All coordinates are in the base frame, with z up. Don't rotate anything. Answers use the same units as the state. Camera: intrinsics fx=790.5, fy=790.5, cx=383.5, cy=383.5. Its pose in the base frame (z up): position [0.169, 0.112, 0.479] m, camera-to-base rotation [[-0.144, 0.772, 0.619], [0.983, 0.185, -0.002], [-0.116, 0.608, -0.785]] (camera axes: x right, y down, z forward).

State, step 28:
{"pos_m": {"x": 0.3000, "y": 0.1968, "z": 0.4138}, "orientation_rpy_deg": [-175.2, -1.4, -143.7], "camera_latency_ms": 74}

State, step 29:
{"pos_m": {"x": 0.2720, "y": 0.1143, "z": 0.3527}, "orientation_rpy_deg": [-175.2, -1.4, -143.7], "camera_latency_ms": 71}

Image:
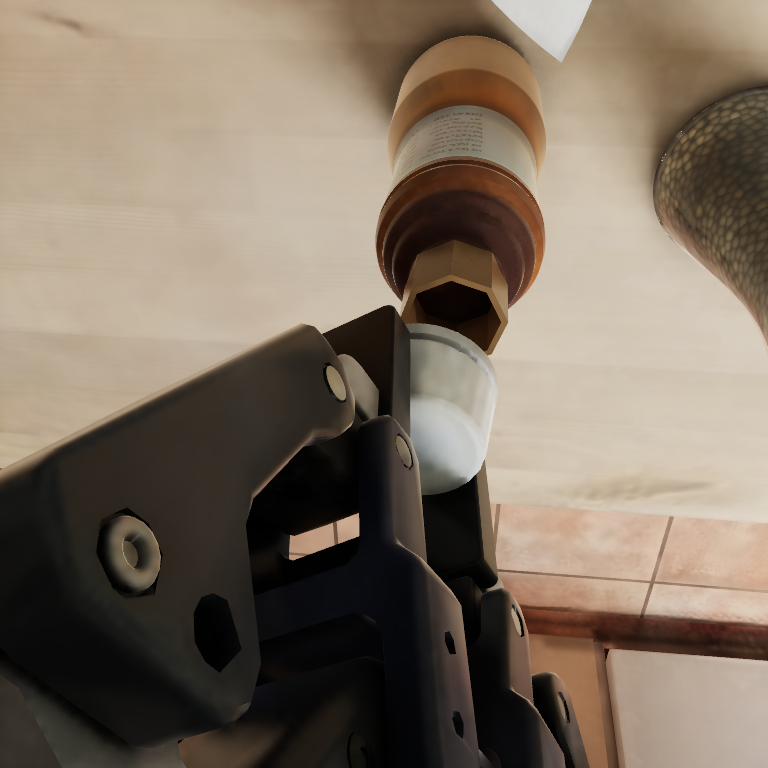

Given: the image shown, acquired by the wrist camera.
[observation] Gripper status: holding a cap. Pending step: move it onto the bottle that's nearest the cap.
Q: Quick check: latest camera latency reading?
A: 71 ms
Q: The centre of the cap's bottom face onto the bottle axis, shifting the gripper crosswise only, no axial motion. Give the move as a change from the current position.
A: {"x": -0.0008, "y": 0.0047, "z": 0.0000}
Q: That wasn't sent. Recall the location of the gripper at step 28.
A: {"x": 0.3000, "y": 0.1968, "z": 0.4138}
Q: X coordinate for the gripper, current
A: 0.2720
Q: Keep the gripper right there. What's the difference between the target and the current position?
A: {"x": 0.0000, "y": 0.0000, "z": 0.0000}
